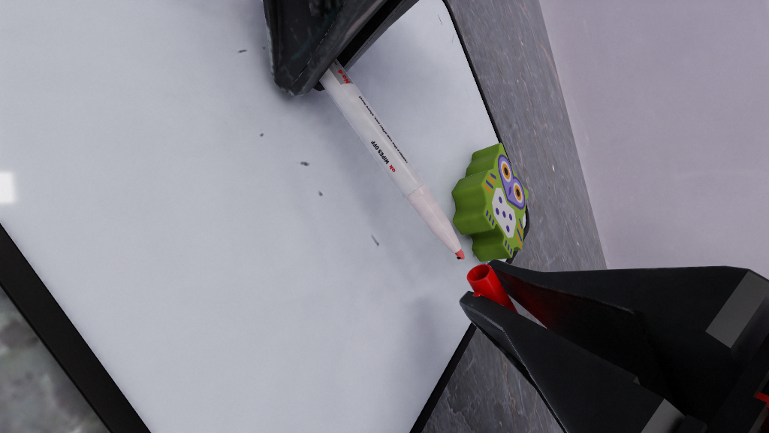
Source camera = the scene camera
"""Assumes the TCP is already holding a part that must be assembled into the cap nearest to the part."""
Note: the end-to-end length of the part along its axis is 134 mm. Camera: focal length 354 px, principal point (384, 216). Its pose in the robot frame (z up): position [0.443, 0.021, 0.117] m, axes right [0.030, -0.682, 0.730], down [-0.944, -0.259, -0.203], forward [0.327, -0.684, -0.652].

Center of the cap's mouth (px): (478, 272)
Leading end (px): (463, 259)
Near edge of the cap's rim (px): (482, 278)
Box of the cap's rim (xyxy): [468, 265, 489, 280]
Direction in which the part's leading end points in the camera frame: [0.59, 0.81, 0.04]
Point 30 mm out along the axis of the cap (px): (442, 211)
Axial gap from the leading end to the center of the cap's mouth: 8 mm
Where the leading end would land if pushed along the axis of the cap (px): (472, 274)
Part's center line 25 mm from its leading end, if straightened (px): (432, 207)
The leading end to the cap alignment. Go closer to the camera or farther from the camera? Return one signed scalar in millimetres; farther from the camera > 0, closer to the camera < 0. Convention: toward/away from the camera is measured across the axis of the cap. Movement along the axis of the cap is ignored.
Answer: -1
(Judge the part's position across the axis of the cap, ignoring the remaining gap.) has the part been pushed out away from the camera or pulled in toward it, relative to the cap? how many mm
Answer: pushed out away from the camera, 1 mm
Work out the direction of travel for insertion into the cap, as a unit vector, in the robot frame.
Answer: [-0.63, -0.78, 0.02]
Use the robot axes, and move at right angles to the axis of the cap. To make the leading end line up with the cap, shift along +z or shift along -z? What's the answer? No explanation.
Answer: +z
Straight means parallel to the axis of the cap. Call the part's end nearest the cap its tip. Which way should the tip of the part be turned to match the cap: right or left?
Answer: Left
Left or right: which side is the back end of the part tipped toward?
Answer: Left
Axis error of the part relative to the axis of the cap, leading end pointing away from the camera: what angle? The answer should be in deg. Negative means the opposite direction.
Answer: -16
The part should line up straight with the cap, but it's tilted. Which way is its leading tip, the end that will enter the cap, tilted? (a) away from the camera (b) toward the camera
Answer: b
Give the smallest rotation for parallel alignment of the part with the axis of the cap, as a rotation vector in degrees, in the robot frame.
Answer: [10, -8, 10]
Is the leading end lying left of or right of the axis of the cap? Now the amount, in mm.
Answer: 2 mm left
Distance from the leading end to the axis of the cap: 3 mm
